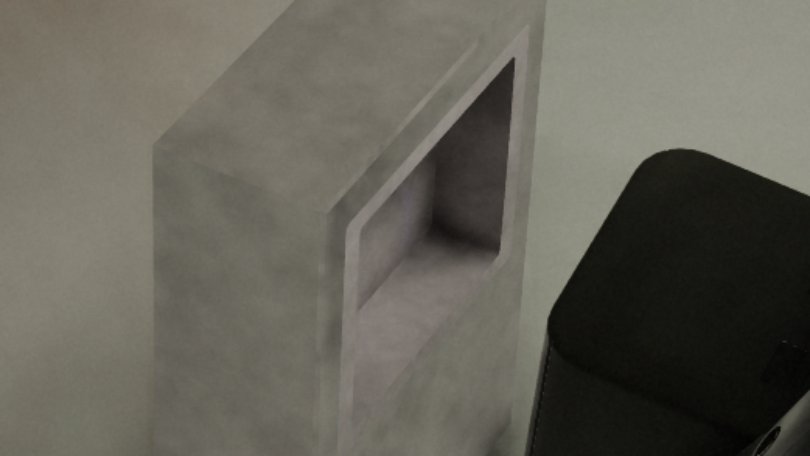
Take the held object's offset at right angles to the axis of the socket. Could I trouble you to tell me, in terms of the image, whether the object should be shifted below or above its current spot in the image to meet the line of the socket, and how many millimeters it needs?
Above, 2.3 mm
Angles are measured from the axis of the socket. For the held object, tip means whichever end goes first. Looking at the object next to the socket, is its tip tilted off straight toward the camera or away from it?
Its tip is tilted off toward the camera.
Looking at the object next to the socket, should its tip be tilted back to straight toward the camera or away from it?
Its tip should be tilted back away from the camera.
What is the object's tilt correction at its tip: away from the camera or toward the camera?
The tip needs 6.4° away from the camera.
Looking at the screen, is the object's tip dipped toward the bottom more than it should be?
No
